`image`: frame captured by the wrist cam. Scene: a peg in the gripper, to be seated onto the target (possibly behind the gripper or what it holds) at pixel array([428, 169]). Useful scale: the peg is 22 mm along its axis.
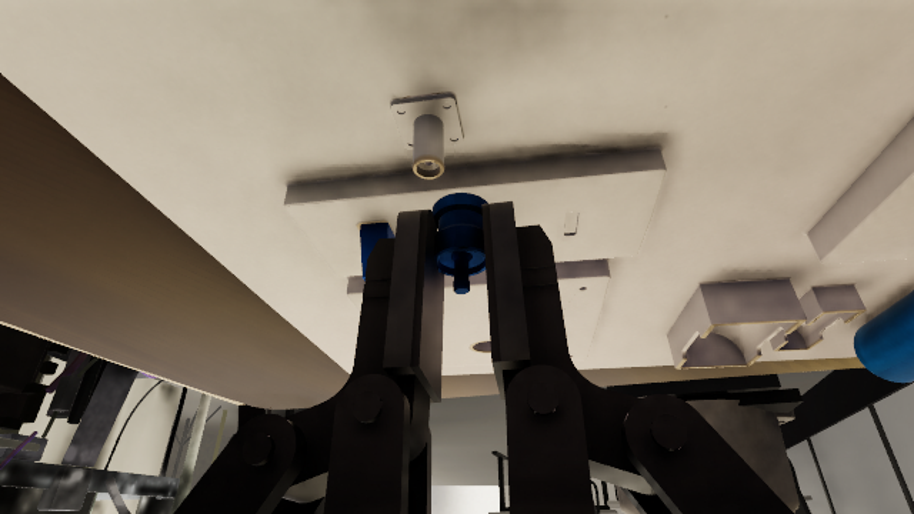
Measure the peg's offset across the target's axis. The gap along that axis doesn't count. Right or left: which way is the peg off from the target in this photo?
It's off to the right.

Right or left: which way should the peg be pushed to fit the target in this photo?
It should be pushed to the left.

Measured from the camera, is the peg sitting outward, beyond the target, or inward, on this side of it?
Inward
